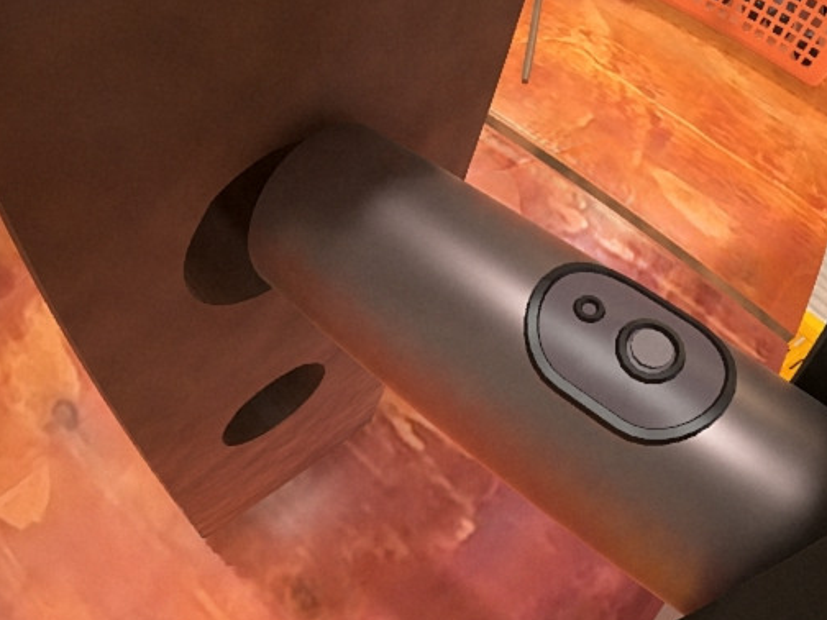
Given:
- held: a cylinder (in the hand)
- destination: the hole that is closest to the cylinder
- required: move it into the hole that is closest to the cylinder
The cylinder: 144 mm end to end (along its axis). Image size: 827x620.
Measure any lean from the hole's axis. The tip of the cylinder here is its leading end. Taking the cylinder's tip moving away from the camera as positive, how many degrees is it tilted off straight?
9°
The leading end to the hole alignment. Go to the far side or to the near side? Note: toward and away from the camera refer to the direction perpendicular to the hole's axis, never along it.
far side
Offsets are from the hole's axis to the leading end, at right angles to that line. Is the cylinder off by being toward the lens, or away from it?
Toward the lens, 2.7 mm.
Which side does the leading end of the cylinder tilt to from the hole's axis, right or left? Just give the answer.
left
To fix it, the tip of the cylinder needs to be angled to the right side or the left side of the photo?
It needs to be angled to the right side.
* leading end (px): (323, 208)
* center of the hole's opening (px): (276, 227)
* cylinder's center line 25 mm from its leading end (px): (487, 324)
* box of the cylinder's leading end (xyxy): [248, 122, 388, 286]
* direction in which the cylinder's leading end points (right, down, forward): [-0.68, -0.46, 0.57]
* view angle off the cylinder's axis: 54°
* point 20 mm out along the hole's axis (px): (379, 338)
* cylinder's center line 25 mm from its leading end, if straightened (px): (470, 355)
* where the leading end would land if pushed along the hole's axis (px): (303, 187)
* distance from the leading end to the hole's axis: 6.5 mm
